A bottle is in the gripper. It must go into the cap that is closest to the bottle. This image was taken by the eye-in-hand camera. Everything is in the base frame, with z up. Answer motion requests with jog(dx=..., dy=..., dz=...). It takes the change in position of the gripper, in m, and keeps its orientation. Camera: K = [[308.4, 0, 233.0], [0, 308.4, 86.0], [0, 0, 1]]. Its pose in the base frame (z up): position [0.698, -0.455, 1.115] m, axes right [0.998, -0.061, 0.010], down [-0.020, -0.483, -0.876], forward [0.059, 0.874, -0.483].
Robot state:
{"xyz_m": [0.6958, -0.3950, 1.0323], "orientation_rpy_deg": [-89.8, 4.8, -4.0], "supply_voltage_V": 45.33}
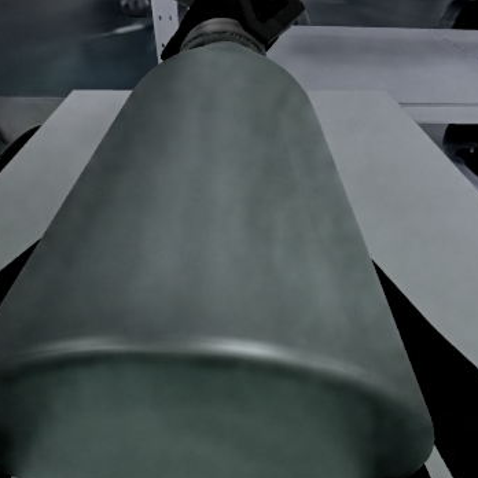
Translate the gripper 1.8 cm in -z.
jog(dx=0.0000, dy=0.0000, dz=-0.0180)
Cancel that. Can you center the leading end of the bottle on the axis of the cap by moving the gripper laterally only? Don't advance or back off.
jog(dx=-0.0027, dy=0.0002, dz=-0.0025)
